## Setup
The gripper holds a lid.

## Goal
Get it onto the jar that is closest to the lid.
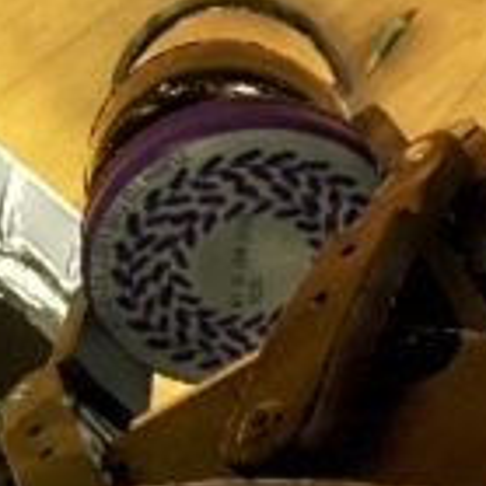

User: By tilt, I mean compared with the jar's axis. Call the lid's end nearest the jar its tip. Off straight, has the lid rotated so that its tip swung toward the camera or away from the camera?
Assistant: Toward the camera
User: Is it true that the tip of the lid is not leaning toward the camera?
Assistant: No
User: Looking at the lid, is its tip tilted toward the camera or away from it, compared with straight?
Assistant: toward
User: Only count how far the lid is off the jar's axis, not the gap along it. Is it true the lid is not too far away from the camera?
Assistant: Yes
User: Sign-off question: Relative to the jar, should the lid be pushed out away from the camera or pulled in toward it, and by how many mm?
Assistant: Out away from the camera, 2 mm
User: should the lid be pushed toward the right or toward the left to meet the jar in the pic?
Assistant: toward the left
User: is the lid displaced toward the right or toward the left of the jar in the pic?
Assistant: toward the right
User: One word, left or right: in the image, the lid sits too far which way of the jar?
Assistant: right
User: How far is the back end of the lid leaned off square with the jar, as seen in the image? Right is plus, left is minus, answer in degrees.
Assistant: 10°
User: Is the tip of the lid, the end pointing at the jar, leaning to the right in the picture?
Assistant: No
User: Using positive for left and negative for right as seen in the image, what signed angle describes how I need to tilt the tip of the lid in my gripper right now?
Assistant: -10°
